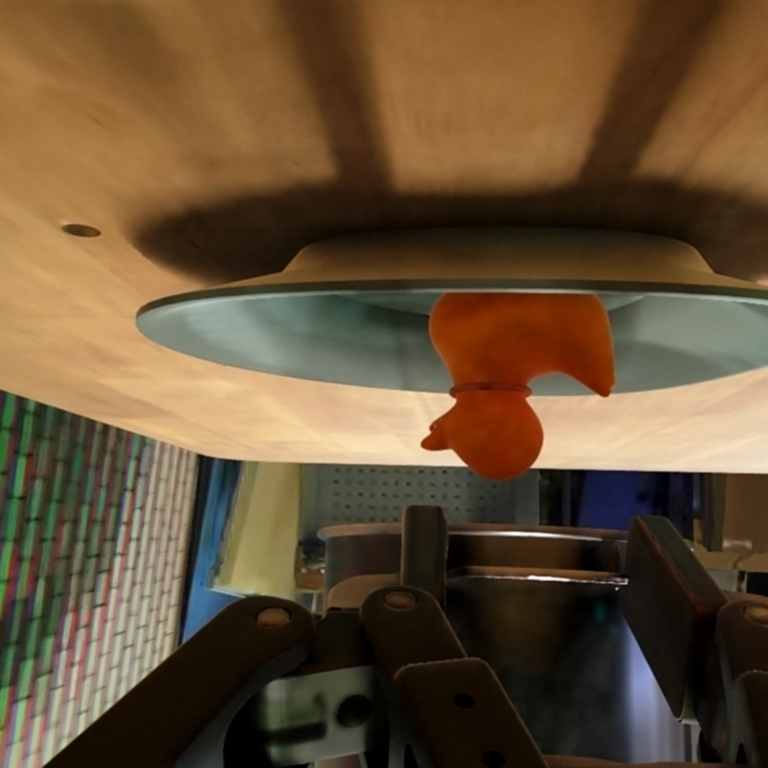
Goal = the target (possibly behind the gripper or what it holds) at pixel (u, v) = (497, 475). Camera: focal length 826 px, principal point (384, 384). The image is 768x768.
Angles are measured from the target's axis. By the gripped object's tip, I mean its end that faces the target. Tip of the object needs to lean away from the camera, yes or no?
No
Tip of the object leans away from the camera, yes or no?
Yes
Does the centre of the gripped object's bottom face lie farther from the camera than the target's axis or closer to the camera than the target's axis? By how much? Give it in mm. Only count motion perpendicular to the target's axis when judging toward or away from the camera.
Hard to tell from this view: probably between 2.0 mm farther and 17.0 mm farther. I'd look again from closer, or from another side.
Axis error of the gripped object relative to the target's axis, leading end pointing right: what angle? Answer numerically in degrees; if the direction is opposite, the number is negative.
0
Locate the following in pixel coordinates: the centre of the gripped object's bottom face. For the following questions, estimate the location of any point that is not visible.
(500, 537)
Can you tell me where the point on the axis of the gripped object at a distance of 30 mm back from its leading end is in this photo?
(499, 657)
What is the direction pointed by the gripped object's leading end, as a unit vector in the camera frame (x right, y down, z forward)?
[0.04, -0.97, 0.24]
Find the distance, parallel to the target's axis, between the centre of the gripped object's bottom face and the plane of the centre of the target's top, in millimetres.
15.9 mm
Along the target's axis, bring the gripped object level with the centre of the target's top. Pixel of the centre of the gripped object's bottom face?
(500, 477)
